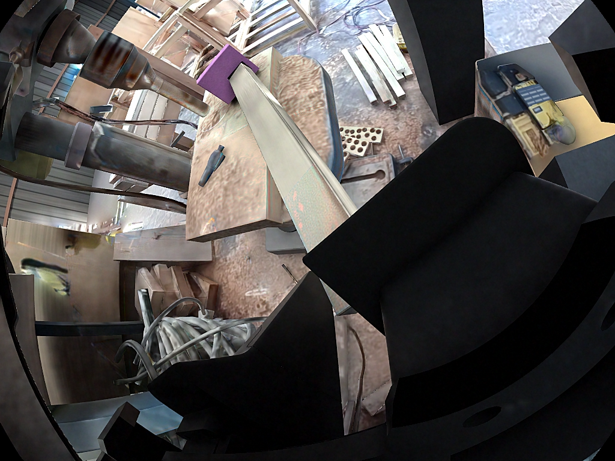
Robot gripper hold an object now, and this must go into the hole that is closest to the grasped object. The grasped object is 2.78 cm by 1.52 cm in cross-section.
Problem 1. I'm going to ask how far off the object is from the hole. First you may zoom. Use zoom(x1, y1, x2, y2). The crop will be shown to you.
zoom(190, 40, 290, 140)
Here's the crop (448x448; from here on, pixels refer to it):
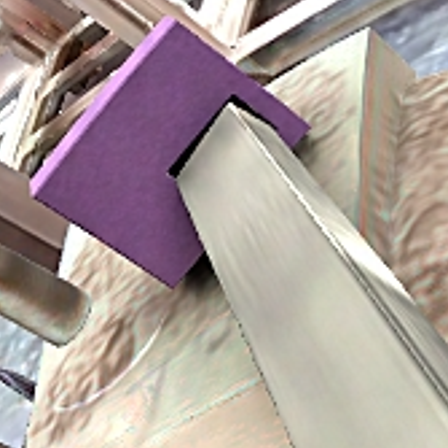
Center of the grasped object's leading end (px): (222, 153)
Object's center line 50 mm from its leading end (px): (251, 200)
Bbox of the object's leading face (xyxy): [173, 101, 271, 203]
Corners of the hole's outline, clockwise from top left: (233, 93), (278, 128), (210, 207), (164, 173)
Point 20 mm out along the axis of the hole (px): (233, 162)
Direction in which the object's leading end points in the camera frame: [-0.37, -0.74, 0.56]
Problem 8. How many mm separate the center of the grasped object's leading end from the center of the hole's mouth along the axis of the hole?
Can't tell exactly from nearly end-on: roughly 0 to 24 mm. A side view would settle it.
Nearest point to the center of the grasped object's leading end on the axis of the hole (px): (223, 152)
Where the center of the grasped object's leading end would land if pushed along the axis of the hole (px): (220, 151)
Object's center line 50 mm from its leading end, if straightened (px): (255, 185)
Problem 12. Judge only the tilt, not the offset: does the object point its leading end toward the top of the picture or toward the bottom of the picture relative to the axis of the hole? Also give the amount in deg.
Up, 4 deg
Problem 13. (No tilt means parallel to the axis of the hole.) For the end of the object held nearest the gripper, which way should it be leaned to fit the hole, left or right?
right
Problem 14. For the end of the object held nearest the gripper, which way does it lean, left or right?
left
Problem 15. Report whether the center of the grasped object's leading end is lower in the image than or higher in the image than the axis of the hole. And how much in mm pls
Lower, 0.2 mm
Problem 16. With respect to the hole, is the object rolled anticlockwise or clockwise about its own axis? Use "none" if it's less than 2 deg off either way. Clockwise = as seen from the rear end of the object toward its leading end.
Anticlockwise
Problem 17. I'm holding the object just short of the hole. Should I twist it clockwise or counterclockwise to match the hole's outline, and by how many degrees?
Clockwise, 7 degrees.
